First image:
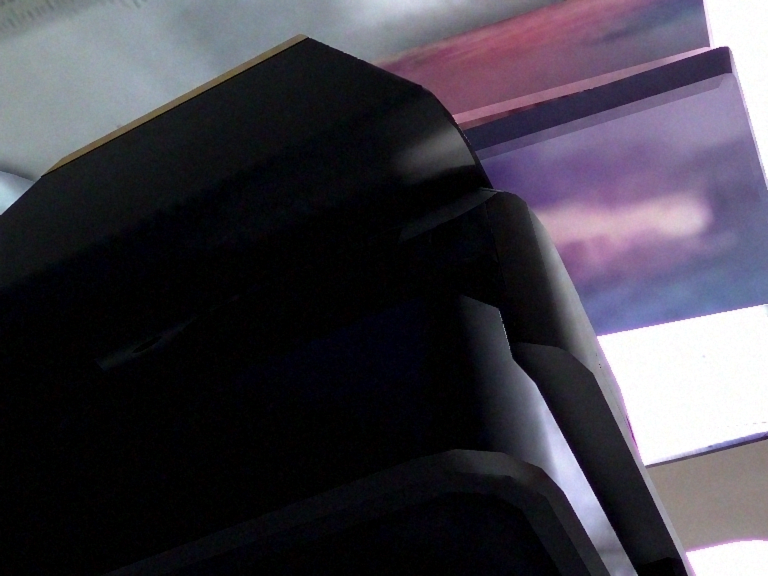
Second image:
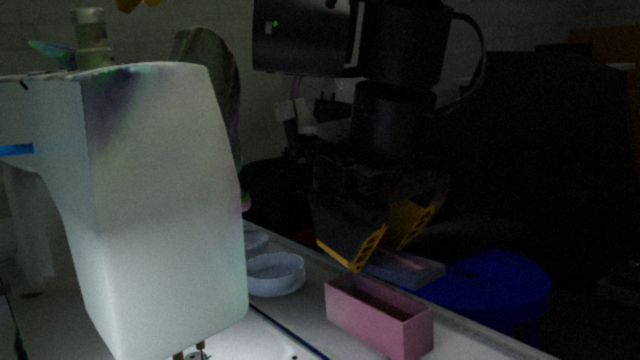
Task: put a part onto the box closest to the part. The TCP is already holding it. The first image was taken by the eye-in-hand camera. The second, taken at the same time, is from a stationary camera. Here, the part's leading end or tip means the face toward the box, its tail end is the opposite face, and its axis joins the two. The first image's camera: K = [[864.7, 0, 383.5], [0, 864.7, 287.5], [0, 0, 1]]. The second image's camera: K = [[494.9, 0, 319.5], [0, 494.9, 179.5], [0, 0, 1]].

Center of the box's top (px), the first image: (459, 198)
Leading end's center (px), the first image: (435, 249)
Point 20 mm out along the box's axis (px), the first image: (442, 266)
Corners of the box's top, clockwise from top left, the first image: (203, 180), (713, 42), (748, 217), (281, 306)
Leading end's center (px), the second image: (381, 264)
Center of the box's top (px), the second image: (374, 294)
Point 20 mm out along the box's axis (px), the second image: (373, 271)
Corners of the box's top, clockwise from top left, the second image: (323, 282), (352, 270), (434, 308), (402, 324)
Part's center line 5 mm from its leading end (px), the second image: (380, 259)
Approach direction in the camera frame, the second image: [0.07, 0.97, 0.25]
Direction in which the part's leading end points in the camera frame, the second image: [0.08, 0.97, 0.24]
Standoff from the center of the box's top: 24 mm
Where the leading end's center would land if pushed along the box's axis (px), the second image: (382, 292)
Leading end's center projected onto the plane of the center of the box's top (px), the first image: (457, 166)

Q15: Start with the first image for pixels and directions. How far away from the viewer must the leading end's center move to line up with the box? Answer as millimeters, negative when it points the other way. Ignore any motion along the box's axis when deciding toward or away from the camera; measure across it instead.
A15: 7

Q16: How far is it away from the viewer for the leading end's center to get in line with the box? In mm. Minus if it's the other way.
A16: 7

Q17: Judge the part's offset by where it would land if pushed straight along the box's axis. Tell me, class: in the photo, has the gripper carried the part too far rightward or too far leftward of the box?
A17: It has carried it too far leftward.

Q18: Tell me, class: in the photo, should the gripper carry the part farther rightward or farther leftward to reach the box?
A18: It should carry it farther rightward.

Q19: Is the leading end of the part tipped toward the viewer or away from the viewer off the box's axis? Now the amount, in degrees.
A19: 0 deg

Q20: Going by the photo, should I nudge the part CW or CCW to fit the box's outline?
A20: Nudge it 4° CW.
